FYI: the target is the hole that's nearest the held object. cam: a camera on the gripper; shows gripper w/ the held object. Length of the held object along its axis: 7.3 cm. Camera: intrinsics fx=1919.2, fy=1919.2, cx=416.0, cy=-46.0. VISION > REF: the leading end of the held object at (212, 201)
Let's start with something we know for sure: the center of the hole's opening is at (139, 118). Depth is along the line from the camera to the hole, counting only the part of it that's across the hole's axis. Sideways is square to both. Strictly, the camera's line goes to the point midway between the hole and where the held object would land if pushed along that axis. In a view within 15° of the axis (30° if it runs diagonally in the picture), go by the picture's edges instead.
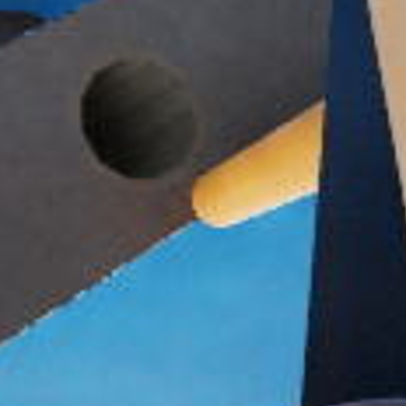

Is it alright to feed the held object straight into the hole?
No. Tilt the held object's rear end 4° toward the viewer, pivoting on its leading end. Move the held object 7.6 mm toward the top of the picture and 1.6 mm toward the viewer. Then push it straight in.
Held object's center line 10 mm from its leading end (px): (288, 163)
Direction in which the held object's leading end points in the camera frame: [-0.58, 0.35, 0.73]
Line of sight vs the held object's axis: 34°
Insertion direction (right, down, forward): [-0.55, 0.32, 0.77]
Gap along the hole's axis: 0.9 mm
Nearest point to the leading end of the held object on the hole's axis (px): (144, 115)
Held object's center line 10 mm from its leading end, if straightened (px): (282, 168)
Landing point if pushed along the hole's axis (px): (206, 204)
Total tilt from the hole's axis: 4°
